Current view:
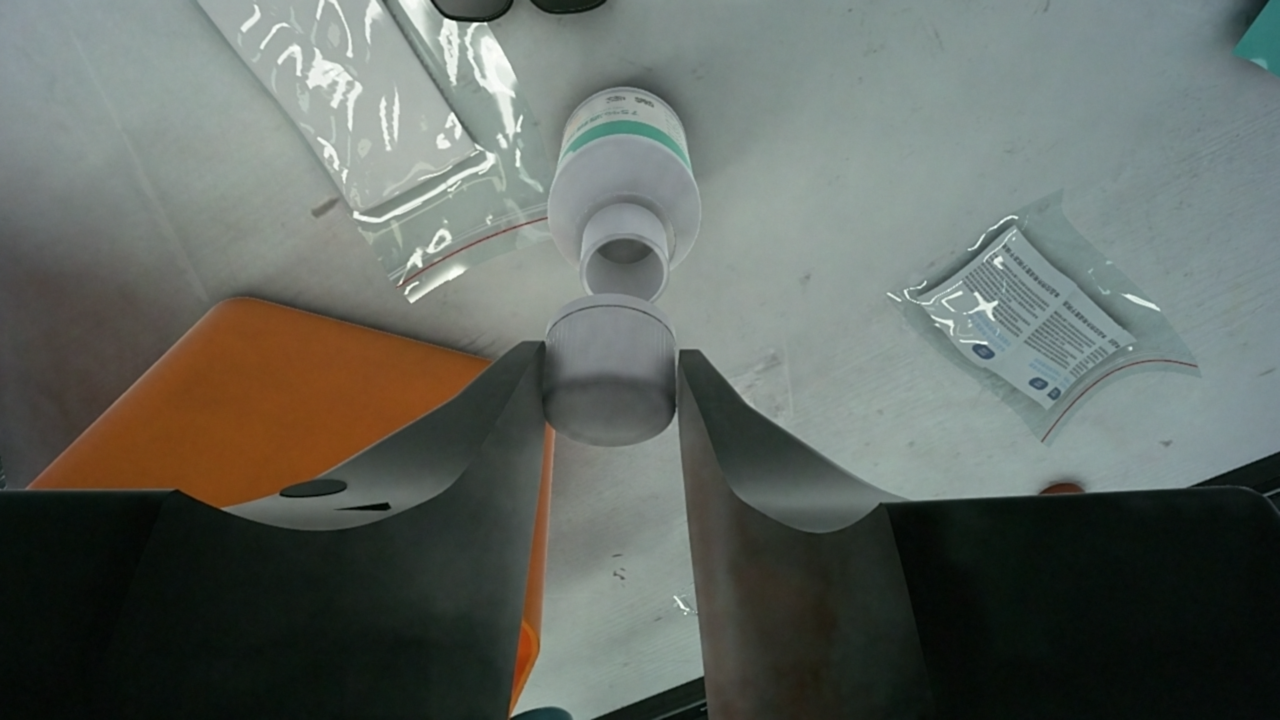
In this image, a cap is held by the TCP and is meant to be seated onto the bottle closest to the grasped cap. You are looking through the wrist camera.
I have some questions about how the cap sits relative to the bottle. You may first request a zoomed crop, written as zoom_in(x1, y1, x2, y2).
zoom_in(490, 70, 830, 410)
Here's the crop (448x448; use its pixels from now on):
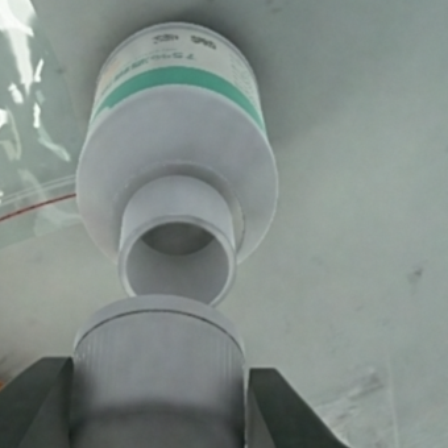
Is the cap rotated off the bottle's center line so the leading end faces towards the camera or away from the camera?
towards
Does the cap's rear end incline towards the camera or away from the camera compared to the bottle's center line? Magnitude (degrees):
away, 17 degrees
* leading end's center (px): (159, 352)
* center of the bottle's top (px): (177, 268)
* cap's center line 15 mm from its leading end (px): (157, 425)
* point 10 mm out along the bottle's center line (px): (177, 294)
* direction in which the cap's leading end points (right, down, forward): [0.00, -0.78, 0.62]
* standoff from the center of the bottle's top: 30 mm
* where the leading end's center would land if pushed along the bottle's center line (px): (161, 267)
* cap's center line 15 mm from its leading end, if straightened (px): (158, 405)
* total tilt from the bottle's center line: 17 degrees
